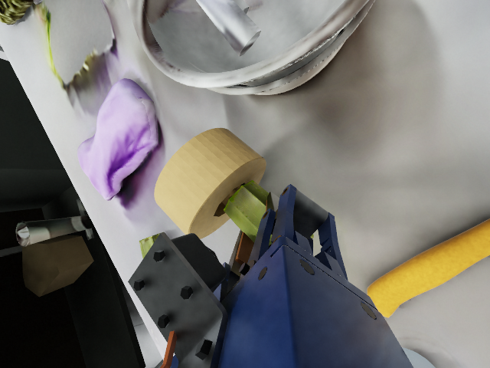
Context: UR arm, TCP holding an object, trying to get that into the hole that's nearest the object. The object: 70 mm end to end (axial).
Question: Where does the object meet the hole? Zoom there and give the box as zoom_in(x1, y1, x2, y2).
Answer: zoom_in(180, 130, 280, 230)
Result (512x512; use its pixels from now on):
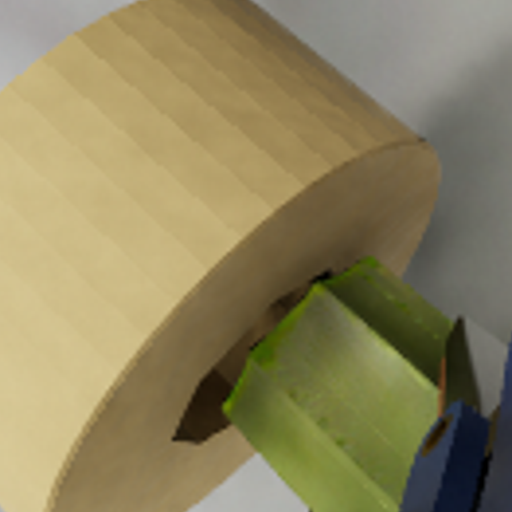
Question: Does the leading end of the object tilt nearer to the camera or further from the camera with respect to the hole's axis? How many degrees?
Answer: further, 3°
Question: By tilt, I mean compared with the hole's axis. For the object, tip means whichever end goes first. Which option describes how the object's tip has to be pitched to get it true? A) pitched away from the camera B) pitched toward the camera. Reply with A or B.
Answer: B
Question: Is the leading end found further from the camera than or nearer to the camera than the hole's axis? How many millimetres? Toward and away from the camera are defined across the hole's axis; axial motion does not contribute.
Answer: Can't tell exactly from this view: probably between 9.0 mm nearer and 2.0 mm further. I'd look again from closer, or from another side.
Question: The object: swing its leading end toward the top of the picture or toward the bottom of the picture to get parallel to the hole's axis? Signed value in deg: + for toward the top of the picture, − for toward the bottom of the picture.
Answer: -1
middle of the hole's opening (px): [261, 362]
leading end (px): [301, 338]
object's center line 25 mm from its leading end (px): [401, 435]
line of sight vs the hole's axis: 74°
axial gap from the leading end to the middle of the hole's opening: 3.6 mm
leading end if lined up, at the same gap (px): [275, 375]
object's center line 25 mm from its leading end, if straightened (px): [405, 433]
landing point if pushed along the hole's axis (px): [287, 325]
